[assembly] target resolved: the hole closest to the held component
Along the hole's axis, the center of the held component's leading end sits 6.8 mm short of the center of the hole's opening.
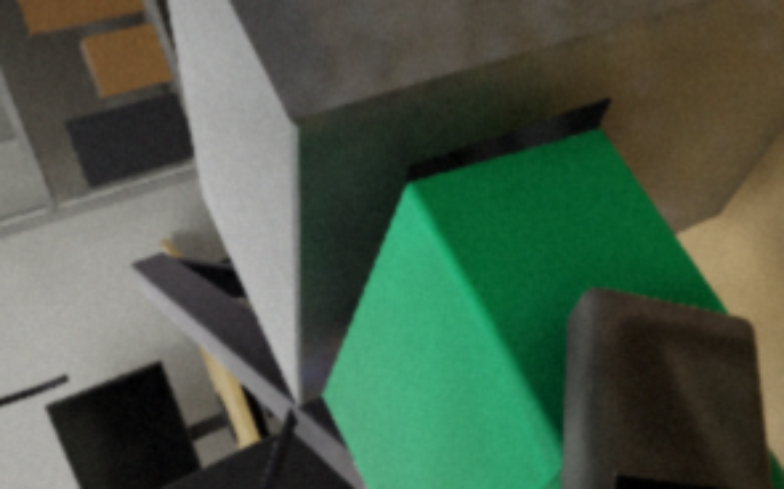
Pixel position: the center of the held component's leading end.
(450, 273)
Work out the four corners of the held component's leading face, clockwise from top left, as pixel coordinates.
(405, 182), (604, 126), (477, 330), (320, 396)
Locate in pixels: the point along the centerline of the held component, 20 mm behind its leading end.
(513, 384)
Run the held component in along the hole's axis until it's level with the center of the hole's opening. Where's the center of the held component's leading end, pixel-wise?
(430, 237)
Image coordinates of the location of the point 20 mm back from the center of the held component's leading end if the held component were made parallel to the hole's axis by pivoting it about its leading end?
(511, 385)
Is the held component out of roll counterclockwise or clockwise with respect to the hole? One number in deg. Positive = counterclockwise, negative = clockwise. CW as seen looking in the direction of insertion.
-9
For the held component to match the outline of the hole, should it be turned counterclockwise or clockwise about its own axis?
Counterclockwise
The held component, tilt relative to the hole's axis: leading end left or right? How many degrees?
1° left
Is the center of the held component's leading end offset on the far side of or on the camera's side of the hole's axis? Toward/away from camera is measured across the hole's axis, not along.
Camera's side
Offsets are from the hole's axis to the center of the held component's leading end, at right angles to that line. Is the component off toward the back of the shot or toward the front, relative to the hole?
Toward the front
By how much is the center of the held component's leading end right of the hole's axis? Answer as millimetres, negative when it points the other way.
-7.3
